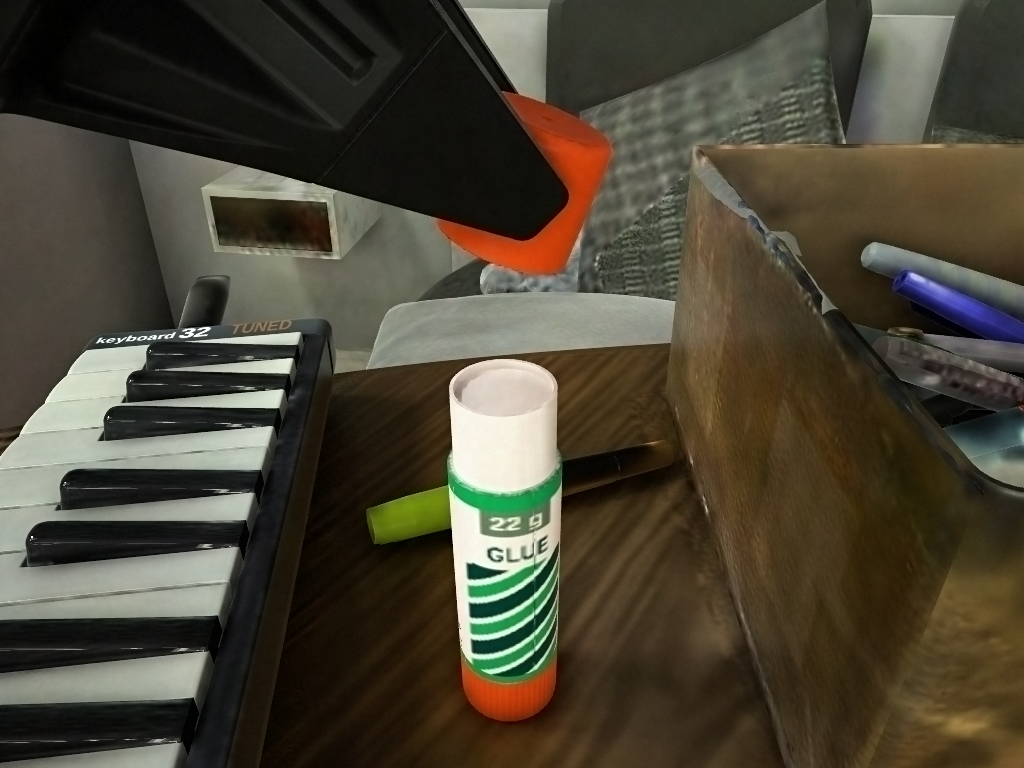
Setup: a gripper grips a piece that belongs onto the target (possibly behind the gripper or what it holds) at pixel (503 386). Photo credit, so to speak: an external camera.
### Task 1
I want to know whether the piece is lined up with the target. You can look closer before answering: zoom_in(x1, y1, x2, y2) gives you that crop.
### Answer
zoom_in(320, 10, 820, 510)
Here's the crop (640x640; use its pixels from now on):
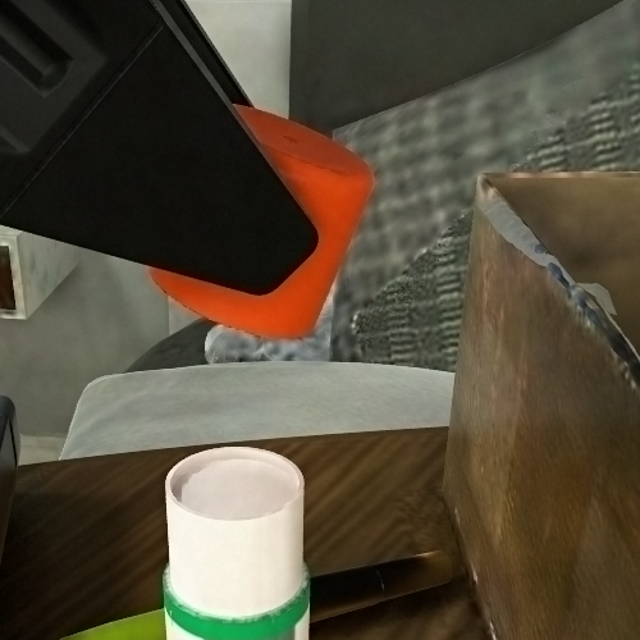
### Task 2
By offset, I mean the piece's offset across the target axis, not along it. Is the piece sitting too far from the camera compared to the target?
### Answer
No
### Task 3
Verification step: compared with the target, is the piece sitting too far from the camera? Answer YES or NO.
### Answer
NO
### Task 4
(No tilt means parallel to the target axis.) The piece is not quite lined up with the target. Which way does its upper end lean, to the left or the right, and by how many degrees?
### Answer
To the right, 20.9°
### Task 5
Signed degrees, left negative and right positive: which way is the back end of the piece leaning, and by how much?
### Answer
+20.9°
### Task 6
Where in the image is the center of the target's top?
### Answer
x=234, y=481
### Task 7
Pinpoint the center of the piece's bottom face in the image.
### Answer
x=232, y=293
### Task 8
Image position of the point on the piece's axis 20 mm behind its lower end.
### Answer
x=282, y=161
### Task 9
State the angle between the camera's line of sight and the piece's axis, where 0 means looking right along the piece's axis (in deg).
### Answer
69.9°
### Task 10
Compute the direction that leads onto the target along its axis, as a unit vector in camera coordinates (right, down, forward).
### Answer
[0.01, 0.85, 0.53]
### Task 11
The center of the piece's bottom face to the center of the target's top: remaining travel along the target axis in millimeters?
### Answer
33.4 mm
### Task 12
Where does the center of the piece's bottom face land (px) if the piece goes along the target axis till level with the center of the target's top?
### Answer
x=236, y=487
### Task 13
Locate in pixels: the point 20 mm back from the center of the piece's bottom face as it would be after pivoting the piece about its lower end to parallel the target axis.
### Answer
x=229, y=152
